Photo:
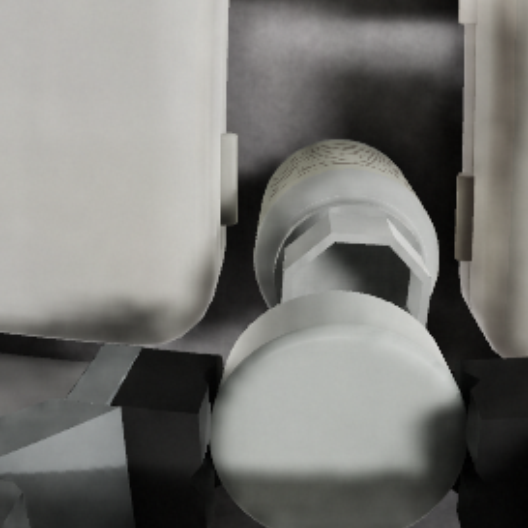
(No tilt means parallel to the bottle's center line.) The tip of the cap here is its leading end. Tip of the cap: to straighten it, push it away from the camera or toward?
Toward

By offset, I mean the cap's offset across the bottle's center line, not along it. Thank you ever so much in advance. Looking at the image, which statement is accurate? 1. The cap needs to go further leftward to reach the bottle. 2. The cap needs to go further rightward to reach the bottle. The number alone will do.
2

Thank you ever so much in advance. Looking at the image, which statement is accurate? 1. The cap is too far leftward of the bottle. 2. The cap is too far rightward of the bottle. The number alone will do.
1

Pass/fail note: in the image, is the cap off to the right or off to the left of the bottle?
Off to the left

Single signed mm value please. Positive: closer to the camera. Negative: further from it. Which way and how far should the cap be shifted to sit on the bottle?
4.2

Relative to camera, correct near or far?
Near
